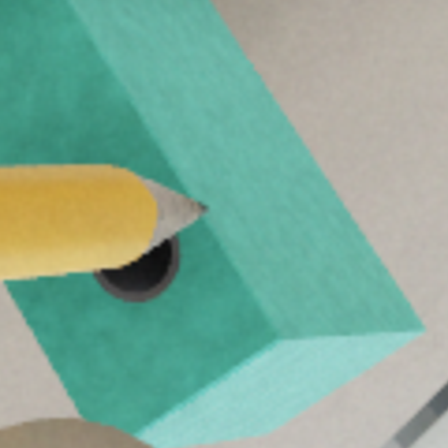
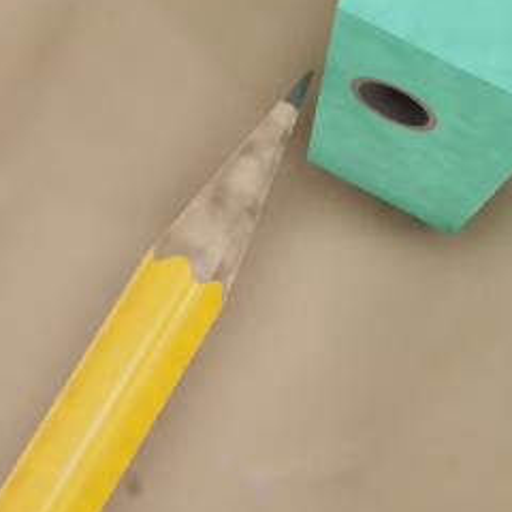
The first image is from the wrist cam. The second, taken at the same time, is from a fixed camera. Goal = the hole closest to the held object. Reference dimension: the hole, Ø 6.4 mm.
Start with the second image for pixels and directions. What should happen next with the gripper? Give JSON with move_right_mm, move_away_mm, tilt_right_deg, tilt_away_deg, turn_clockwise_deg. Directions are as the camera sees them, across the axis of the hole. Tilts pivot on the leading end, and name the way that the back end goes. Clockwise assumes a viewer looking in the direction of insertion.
{"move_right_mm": 7.2, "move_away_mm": 0.0, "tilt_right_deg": 1, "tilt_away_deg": 3, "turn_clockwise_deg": 0}

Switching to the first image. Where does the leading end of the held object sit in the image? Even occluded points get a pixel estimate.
(205, 209)

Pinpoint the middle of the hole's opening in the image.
(133, 252)

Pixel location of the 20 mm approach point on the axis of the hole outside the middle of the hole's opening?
(21, 250)

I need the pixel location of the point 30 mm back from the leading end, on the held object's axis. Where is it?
(54, 219)

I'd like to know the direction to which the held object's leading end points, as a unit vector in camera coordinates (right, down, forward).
[0.52, 0.10, 0.85]

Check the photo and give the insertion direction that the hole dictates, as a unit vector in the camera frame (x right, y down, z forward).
[0.56, 0.13, 0.82]

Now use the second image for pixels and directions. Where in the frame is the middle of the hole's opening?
(393, 104)

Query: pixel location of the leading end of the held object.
(311, 70)

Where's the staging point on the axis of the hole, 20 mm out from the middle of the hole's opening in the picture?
(274, 316)

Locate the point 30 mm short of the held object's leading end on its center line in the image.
(118, 387)

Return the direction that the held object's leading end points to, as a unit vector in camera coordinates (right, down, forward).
[0.51, -0.84, 0.20]

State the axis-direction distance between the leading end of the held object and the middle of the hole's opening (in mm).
1 mm

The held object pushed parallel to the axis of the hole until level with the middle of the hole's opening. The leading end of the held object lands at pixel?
(316, 62)

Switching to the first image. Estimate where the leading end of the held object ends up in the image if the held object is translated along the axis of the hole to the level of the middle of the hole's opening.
(209, 209)

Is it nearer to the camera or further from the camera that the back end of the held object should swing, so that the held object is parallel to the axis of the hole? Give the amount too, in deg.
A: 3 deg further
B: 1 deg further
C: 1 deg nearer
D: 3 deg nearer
A
